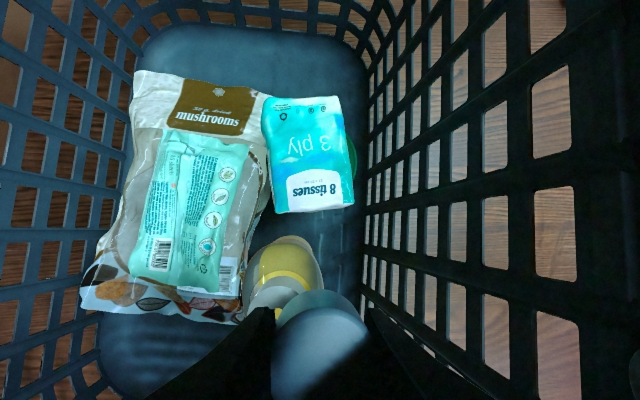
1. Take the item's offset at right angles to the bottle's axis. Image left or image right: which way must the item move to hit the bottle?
Image left
